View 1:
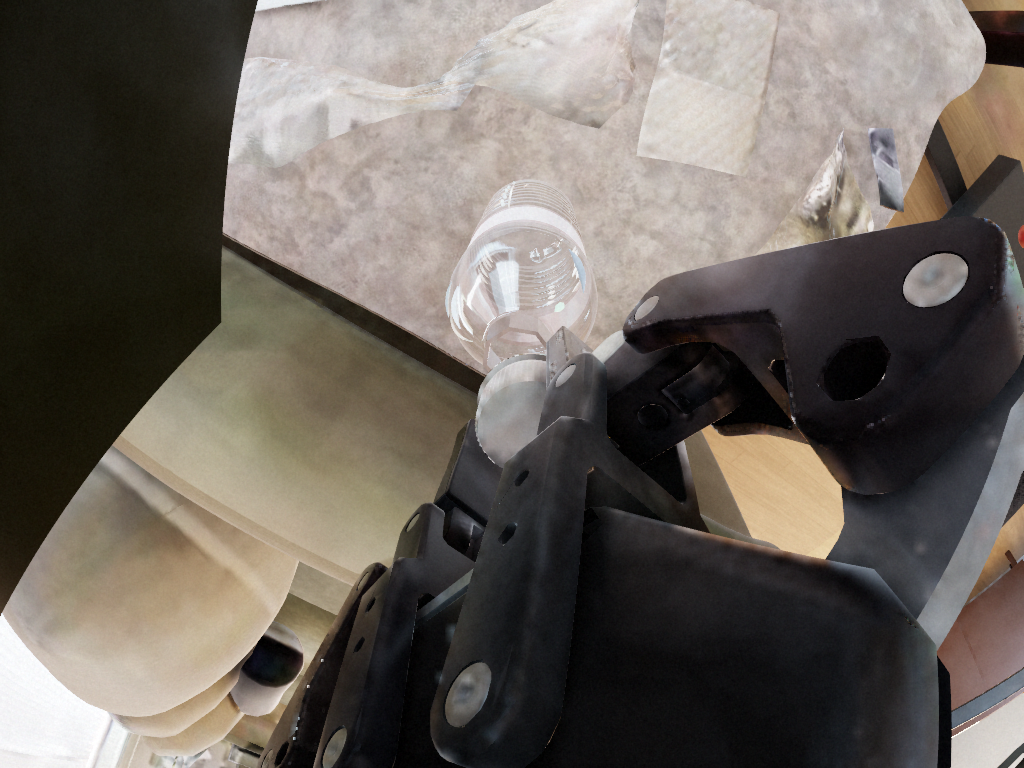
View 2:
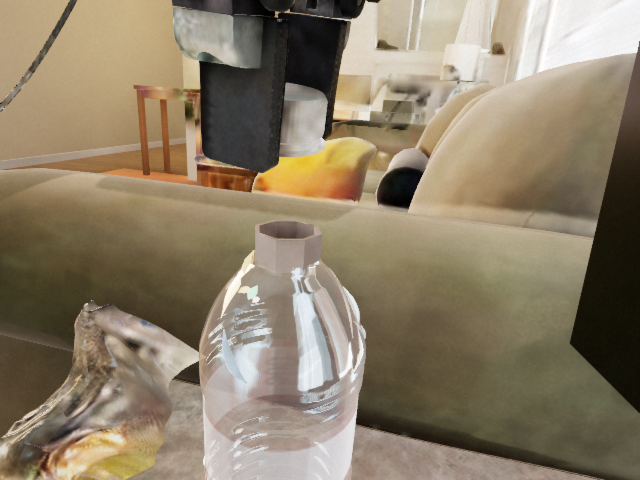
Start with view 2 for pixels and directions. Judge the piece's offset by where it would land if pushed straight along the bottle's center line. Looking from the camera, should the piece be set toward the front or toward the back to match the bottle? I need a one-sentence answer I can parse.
It should be set toward the back.
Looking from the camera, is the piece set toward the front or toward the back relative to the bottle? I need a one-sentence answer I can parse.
It is set toward the front.
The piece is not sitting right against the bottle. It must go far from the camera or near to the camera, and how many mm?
Far from the camera, by 4.6 mm.
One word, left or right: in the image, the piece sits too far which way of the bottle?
left
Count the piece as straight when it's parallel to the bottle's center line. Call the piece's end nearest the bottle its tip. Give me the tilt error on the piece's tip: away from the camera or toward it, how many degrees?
Away from the camera, 11.5°
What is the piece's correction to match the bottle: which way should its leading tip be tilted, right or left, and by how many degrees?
Right, 2.6 degrees
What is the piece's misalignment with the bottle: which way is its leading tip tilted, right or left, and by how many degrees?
Left, 2.6 degrees
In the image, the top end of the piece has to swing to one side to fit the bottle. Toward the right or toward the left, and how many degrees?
Toward the left, 2.6°
